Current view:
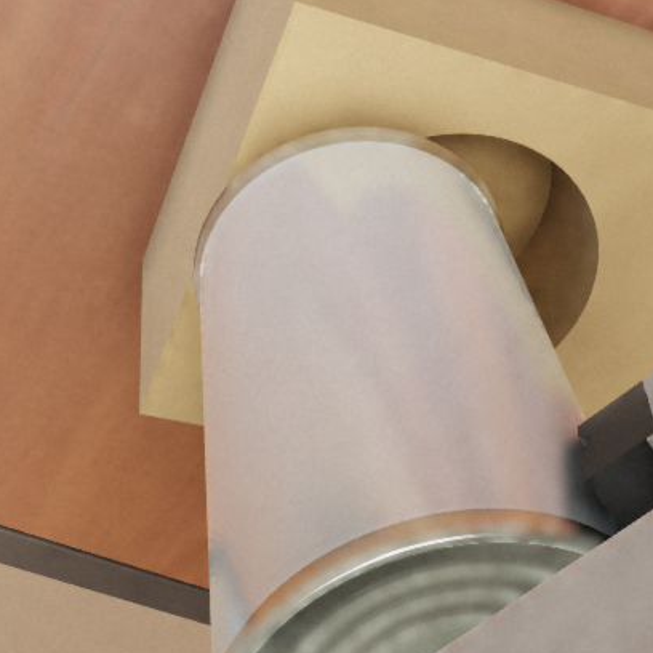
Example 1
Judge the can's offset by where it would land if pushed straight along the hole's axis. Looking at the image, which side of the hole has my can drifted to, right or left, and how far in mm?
Left, 15 mm

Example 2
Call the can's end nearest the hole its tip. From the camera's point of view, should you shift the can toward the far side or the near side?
The far side
